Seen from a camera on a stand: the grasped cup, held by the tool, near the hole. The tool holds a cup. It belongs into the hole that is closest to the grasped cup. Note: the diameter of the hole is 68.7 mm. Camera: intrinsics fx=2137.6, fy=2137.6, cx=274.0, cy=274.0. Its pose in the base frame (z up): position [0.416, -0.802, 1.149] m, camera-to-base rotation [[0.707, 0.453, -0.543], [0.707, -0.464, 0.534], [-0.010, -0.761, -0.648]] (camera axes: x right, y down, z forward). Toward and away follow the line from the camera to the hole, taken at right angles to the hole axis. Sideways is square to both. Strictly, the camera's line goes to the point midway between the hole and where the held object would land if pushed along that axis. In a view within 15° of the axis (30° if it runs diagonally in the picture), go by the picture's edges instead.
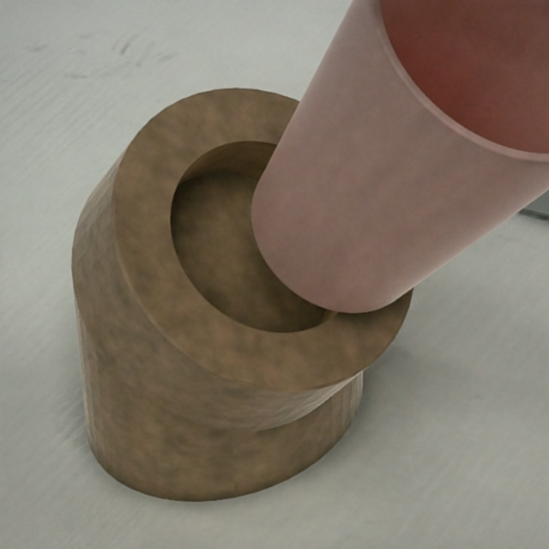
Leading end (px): (334, 232)
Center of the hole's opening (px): (267, 235)
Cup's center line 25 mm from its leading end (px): (365, 196)
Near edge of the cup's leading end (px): (281, 284)
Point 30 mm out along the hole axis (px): (304, 198)
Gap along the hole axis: 0.4 cm
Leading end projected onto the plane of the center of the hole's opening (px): (329, 237)
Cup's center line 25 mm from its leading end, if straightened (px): (366, 202)
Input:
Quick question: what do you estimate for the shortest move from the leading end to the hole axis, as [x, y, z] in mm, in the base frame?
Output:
[-9.7, -19.1, 6.6]
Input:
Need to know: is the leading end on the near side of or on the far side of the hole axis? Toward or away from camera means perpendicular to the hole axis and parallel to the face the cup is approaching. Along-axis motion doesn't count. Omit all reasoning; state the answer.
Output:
Far side
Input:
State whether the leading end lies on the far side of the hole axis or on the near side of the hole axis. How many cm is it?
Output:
Far side, 1.7 cm
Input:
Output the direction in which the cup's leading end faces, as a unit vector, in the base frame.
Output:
[-0.51, -0.04, -0.86]
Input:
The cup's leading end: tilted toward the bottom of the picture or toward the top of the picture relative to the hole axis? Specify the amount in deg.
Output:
Down, 3°
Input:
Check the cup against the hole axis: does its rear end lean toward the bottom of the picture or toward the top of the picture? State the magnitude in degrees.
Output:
Up, 3°
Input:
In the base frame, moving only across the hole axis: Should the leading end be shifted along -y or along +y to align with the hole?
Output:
-y
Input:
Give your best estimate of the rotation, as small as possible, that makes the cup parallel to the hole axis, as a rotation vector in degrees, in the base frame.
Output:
[2, 4, -1]
